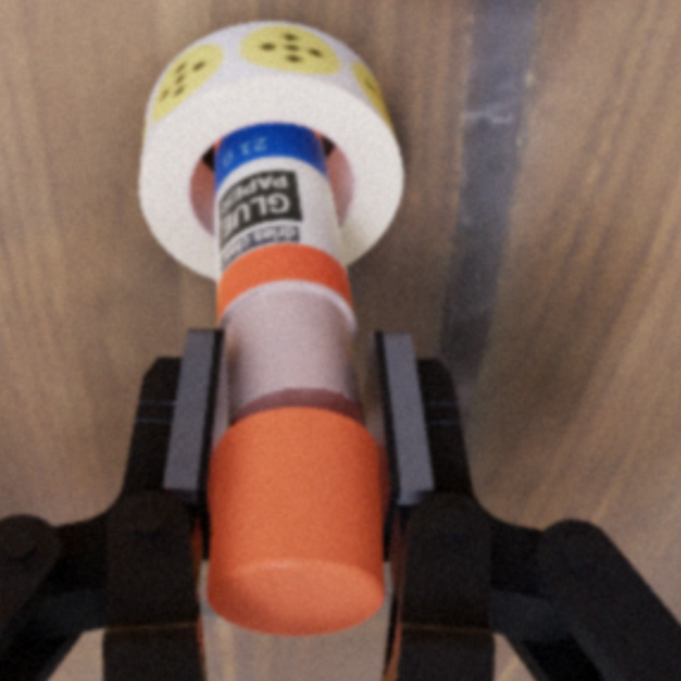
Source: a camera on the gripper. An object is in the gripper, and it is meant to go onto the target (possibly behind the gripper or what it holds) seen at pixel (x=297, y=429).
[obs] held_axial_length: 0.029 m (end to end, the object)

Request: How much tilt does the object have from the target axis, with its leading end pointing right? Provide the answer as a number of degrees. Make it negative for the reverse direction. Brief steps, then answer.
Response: Leading end at [297, 455]
20 mm back along its center line: [296, 556]
If it were straight, that would be at [307, 556]
The difference has a component of 10.9 px left
At about 6.49 px/mm, that's 10.9 / 6.49 = 1.7 mm
Its tail end leans asin(1.7 / 20) = 5° that way, so its leading end points right
Final answer: 5
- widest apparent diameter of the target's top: 137 px
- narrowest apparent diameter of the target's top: 80 px
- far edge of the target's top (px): [300, 467]
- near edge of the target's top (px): [292, 386]
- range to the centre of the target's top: 15.7 cm

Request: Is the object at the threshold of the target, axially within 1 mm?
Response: no
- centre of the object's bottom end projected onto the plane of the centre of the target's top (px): [294, 424]
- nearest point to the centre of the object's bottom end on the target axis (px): [300, 460]
